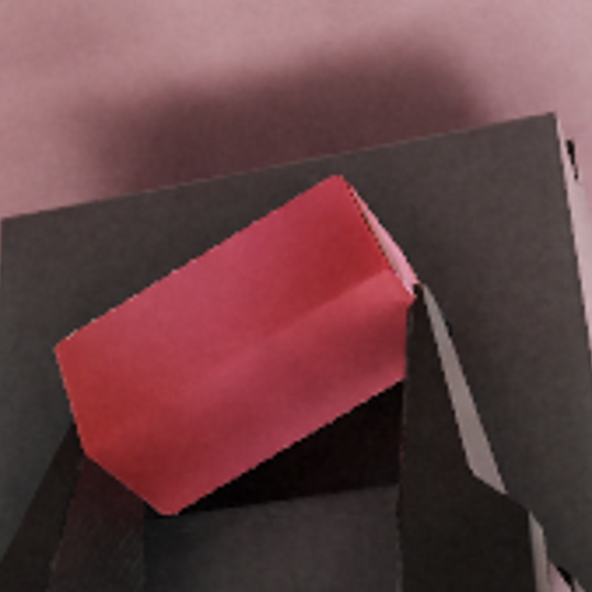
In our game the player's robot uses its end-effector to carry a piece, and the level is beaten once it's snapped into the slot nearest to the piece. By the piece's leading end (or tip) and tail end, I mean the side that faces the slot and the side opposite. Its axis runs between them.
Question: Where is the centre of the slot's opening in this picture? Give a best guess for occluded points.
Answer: (283, 417)

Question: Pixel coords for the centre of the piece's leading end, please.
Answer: (289, 385)

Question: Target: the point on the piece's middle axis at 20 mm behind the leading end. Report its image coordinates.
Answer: (211, 311)

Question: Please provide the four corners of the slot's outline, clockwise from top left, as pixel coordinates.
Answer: (118, 365), (449, 311), (466, 475), (117, 524)

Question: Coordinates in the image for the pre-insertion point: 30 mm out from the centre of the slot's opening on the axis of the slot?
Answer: (192, 342)

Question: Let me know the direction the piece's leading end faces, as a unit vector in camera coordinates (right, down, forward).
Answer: [0.37, 0.50, 0.78]

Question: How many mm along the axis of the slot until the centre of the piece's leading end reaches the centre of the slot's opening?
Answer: 7 mm

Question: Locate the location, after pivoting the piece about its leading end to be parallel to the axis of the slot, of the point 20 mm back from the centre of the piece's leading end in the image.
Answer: (230, 332)

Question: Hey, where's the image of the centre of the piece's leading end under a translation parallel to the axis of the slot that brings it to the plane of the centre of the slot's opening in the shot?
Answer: (305, 400)

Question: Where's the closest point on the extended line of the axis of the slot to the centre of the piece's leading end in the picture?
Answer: (265, 403)

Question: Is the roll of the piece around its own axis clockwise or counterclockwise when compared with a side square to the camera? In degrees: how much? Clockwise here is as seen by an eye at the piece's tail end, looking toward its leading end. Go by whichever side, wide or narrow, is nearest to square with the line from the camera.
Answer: clockwise, 19°

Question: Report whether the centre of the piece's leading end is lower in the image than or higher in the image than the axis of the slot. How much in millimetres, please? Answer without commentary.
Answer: higher, 2 mm

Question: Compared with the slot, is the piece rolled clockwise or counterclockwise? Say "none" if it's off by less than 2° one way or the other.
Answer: counterclockwise

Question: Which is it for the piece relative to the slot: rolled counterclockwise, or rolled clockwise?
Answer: counterclockwise

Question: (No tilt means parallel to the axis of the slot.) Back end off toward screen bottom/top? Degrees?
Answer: Toward screen top, 8°

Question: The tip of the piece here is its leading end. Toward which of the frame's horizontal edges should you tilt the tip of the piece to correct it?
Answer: Toward the top edge

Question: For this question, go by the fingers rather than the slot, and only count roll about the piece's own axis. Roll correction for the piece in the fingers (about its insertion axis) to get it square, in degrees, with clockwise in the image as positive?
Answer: 20°

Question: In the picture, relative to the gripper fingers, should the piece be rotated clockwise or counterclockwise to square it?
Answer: It should be rotated clockwise.

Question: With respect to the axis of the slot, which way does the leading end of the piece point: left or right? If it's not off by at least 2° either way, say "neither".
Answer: right

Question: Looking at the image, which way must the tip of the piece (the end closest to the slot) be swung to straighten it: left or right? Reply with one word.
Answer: left
